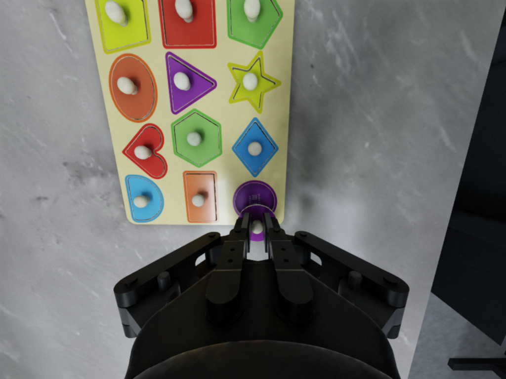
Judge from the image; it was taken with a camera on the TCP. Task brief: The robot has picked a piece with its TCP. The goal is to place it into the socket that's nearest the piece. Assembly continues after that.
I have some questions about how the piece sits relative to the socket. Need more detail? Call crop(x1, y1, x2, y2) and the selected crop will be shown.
crop(200, 160, 330, 290)
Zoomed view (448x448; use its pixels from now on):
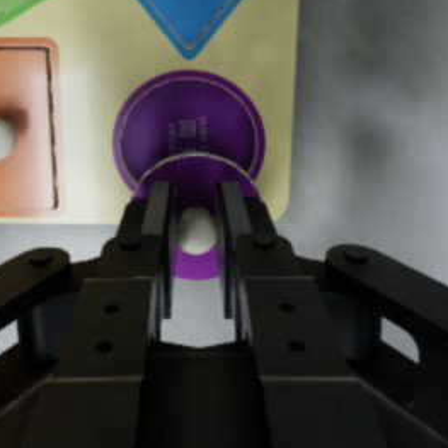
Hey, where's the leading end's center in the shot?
[196, 215]
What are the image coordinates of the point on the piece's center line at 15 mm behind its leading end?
[195, 238]
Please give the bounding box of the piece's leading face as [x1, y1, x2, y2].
[129, 152, 262, 274]
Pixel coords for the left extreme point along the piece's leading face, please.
[129, 214]
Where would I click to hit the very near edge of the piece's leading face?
[196, 151]
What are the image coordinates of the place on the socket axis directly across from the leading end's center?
[188, 152]
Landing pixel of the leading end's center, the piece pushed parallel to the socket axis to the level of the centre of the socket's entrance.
[195, 206]
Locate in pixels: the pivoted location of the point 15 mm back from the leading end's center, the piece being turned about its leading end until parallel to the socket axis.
[196, 237]
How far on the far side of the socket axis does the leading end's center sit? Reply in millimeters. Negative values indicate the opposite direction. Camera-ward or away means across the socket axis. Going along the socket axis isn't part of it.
21.0
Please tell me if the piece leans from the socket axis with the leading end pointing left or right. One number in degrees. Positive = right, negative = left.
1
